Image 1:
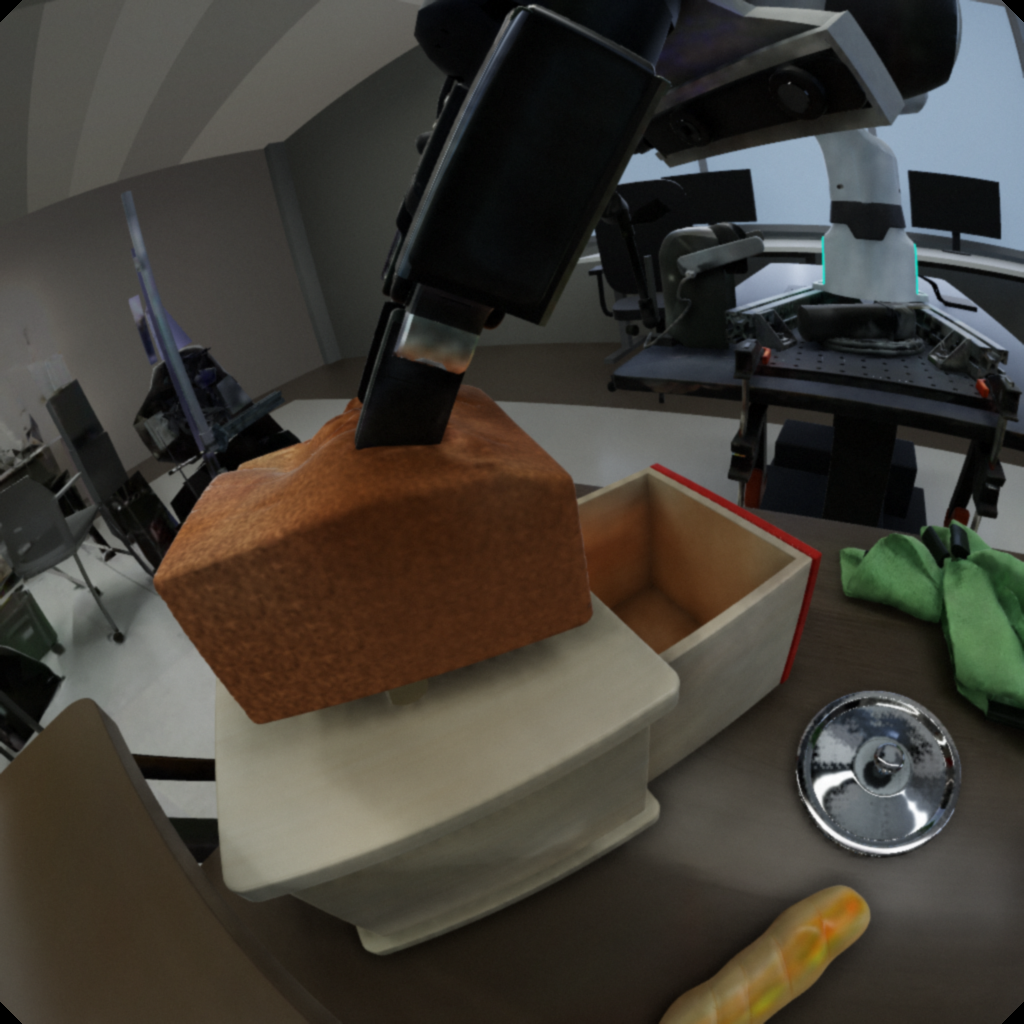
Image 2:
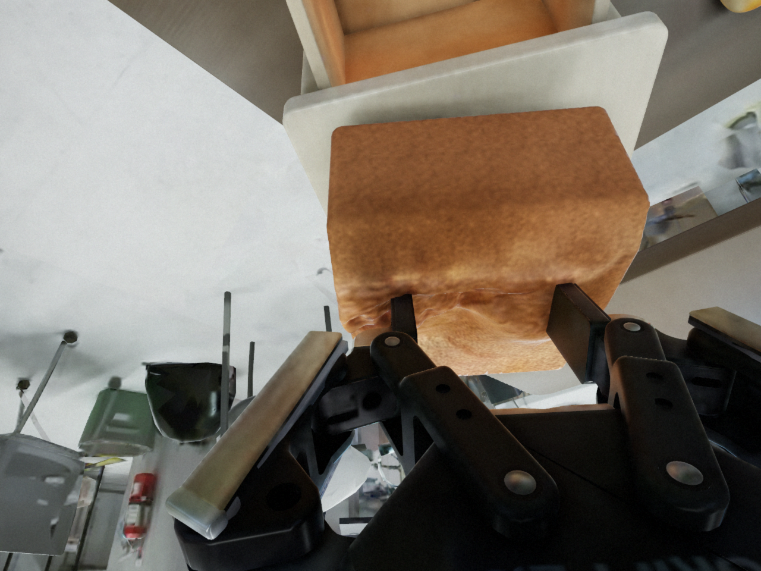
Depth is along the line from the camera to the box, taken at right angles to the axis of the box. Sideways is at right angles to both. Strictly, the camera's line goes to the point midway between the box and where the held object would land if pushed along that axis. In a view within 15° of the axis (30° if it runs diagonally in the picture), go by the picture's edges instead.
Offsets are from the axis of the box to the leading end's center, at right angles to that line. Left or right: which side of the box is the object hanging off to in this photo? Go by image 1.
right

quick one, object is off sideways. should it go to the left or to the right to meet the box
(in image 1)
to the left

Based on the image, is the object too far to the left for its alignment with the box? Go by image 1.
No

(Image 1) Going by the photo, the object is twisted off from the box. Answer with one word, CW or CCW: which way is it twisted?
CW

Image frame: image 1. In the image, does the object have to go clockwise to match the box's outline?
No.

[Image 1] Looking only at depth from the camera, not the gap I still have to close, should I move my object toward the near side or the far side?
Toward the near side.
